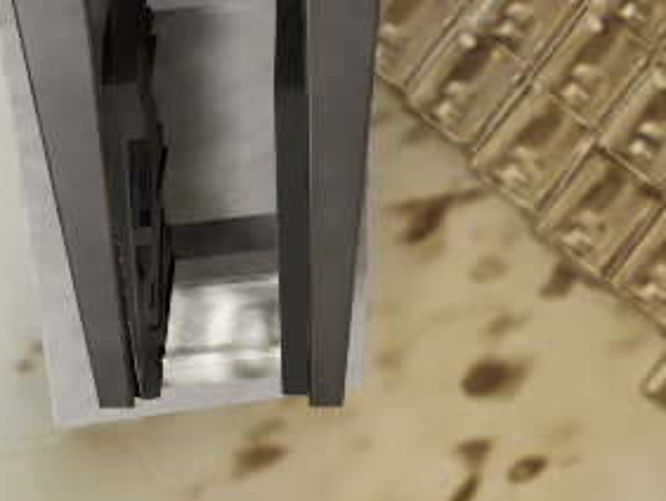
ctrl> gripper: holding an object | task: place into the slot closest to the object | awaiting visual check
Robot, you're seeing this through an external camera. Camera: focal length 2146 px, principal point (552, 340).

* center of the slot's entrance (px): (215, 238)
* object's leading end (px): (225, 287)
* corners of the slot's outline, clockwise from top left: (139, 228), (288, 211), (288, 247), (142, 265)
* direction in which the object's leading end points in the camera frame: [-0.07, -0.75, 0.66]
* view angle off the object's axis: 47 degrees
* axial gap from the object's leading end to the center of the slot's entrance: 8.0 mm
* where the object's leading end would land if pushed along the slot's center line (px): (215, 238)
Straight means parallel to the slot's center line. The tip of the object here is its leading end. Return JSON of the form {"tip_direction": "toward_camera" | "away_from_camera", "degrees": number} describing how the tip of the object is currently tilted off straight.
{"tip_direction": "away_from_camera", "degrees": 2}
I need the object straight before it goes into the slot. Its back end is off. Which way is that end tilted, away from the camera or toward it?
Toward the camera.
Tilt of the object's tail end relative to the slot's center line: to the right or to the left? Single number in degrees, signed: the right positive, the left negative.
-10
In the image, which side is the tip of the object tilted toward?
Right
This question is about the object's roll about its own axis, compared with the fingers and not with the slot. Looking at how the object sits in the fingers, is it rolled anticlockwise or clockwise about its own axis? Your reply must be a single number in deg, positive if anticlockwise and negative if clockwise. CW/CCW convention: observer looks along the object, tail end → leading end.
8
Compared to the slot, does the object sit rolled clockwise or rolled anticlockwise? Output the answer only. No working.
anticlockwise
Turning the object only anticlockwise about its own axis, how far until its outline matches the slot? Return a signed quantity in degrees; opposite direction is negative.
-9
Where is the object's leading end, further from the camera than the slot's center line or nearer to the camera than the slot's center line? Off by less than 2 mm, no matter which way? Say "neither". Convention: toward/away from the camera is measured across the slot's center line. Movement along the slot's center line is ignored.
neither
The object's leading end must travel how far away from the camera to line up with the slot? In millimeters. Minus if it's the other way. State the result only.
-0.1
